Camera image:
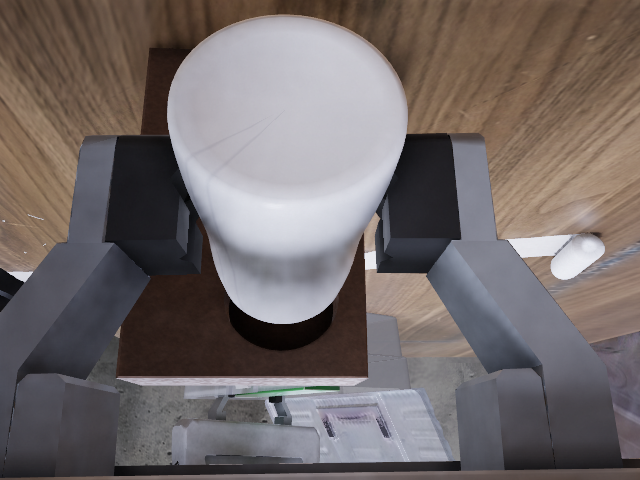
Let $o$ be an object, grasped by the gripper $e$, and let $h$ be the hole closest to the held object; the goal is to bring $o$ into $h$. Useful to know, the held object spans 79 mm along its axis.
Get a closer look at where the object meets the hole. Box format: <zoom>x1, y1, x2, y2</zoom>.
<zoom>40, 70, 430, 460</zoom>
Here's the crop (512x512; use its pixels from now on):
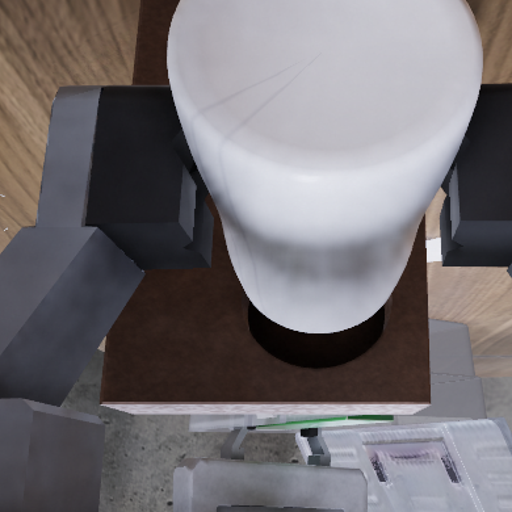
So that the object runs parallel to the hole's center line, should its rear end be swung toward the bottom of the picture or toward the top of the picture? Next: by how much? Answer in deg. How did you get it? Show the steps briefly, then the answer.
Leading end at (319, 262)
50 mm back along its center line: (322, 161)
If it were straight, that would be at (322, 166)
The difference has a component of 4.5 px toward the top of the picture
At about 6.98 px/mm, that's 4.5 / 6.98 = 0.6 mm
Its rear end leans asin(0.6 / 50) = 1° that way, so its leading end points toward the bottom of the picture
So: 1 deg down
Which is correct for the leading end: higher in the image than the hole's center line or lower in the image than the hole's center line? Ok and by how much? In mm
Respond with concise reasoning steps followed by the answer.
Leading end at (319, 262), hole at (317, 298)
Gap along the axis ≈ 17.7 mm
Pushed straight in, it lands at (318, 283)
Its miss has a component of 15.3 px toward the top of the picture
Scale that way ≈ 4.5 px/mm
Offset = 15.3 / 4.5 = 3.4 mm
So: 3.4 mm higher
